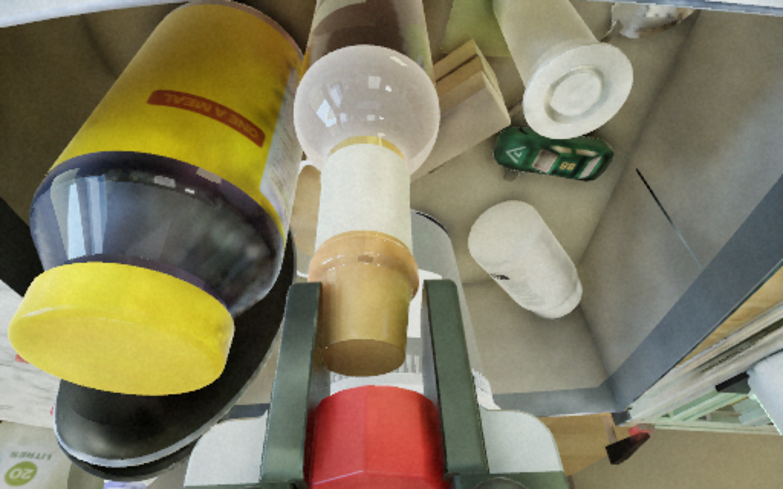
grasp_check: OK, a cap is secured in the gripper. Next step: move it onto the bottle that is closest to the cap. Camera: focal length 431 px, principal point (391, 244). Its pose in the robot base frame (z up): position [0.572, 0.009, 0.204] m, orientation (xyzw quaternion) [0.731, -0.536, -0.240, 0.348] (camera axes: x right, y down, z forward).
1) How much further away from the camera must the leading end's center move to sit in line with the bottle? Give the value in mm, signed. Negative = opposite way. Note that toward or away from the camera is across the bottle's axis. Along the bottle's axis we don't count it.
0

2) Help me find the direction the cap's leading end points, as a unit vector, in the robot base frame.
[-0.14, -0.04, -0.99]

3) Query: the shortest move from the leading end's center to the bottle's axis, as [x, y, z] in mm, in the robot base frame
[-0.5, 2.9, 0.0]

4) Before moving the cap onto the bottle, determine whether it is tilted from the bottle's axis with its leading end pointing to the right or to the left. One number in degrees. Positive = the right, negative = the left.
0

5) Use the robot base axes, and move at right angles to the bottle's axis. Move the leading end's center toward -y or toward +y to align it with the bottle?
+y

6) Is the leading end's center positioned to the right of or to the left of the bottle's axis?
Right

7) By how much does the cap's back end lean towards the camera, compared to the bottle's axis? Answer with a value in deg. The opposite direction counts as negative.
8

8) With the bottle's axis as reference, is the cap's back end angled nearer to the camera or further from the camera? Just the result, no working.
Nearer
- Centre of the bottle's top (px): (361, 359)
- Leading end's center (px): (375, 417)
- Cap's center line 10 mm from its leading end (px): (376, 472)
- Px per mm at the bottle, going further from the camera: 2.1
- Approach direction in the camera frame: [-0.02, -0.77, 0.64]
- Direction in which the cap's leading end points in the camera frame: [-0.03, -0.66, 0.75]
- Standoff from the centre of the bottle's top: 12 mm
